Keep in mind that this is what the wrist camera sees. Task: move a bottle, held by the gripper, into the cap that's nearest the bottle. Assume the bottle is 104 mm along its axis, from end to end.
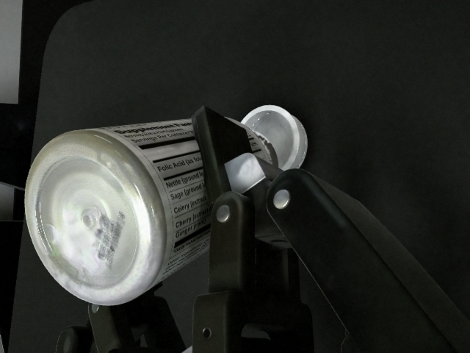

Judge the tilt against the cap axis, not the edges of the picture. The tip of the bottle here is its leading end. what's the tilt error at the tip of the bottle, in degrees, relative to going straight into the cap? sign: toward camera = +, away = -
-13°
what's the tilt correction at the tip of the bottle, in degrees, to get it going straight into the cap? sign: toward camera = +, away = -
+13°
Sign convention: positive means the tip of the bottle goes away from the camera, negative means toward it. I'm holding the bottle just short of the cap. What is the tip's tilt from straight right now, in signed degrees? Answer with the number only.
13
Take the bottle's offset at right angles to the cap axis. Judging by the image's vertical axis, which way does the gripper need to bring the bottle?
Up
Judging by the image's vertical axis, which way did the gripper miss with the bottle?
Down
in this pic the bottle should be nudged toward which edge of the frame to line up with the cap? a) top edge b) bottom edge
a
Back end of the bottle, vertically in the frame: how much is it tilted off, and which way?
13°, down
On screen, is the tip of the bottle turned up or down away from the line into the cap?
up
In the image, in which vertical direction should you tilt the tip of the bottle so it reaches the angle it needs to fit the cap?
Down
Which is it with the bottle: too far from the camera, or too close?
Too close to the camera, 5.5 mm.
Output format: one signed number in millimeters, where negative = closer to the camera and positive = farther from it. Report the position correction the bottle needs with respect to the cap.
5.5
